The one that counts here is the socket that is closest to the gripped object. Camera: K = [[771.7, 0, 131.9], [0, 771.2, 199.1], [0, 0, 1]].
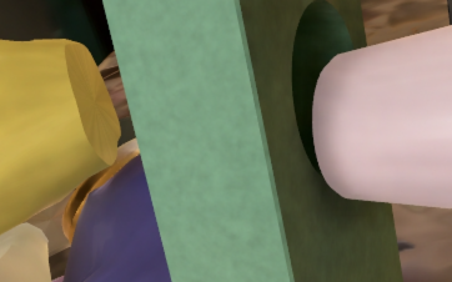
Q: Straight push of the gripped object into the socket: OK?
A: Not yet. Shift the gripped object 8 mm up in the image and 3 mm towards the camera. Then push it straight in.
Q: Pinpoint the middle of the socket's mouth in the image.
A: (329, 91)
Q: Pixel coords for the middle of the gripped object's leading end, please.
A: (338, 127)
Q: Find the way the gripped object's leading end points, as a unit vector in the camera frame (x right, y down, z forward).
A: [-0.81, 0.02, 0.59]
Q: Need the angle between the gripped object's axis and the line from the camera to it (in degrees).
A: 69 degrees
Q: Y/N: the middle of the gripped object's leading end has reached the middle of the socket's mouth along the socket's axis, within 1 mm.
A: yes
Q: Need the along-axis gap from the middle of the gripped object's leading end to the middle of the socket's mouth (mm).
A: 0 mm
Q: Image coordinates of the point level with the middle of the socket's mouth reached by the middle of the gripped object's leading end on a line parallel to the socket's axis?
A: (336, 127)
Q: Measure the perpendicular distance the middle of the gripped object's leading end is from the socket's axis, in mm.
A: 8 mm
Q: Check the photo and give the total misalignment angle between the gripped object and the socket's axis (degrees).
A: 1 degree
